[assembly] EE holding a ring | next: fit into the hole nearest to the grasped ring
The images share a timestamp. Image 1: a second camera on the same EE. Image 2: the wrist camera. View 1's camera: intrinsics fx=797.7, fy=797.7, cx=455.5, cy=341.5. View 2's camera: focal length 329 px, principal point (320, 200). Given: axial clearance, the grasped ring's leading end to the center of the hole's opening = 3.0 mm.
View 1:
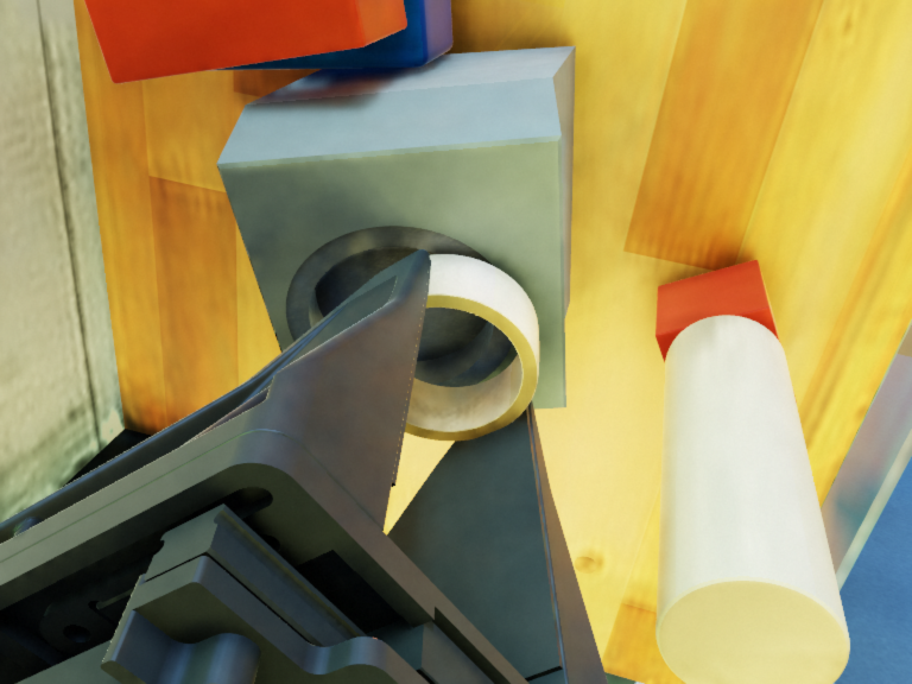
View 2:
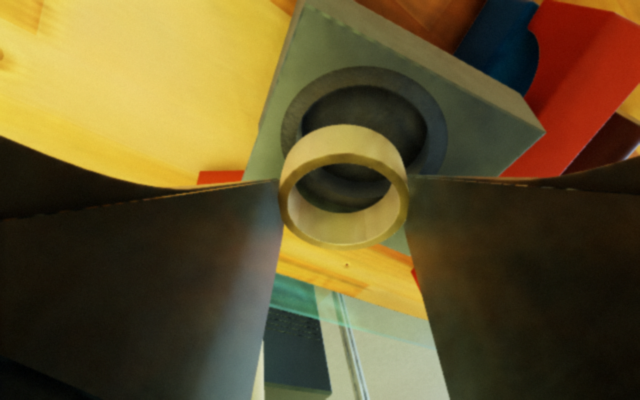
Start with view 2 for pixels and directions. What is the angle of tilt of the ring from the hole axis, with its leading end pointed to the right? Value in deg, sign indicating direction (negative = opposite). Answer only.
-6
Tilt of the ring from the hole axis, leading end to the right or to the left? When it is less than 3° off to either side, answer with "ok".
Left
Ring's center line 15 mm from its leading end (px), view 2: (343, 208)
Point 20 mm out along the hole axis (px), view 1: (394, 385)
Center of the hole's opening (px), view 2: (360, 149)
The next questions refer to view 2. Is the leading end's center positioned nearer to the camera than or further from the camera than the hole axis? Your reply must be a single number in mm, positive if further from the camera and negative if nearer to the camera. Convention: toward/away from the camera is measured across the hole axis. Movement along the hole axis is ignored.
9.9
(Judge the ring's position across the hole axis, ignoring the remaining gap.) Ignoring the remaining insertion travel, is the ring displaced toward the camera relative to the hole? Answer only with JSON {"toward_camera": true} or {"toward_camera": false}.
{"toward_camera": false}
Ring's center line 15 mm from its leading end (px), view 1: (442, 373)
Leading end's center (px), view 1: (449, 330)
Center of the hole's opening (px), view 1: (401, 322)
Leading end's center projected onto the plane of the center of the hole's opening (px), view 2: (343, 172)
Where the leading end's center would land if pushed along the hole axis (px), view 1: (449, 321)
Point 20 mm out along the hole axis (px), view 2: (356, 189)
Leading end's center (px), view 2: (342, 177)
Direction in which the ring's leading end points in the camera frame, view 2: [0.05, -0.67, 0.74]
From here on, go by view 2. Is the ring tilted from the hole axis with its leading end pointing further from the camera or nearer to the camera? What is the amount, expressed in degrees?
Further, 1°
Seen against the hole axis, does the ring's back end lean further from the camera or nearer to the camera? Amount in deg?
Nearer, 1°
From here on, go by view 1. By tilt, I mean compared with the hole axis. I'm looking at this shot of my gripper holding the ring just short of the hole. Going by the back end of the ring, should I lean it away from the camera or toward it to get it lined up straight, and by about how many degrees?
Away from the camera, 5°
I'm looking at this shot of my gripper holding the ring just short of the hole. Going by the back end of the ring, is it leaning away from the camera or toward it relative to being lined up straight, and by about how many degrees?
Toward the camera, 5°
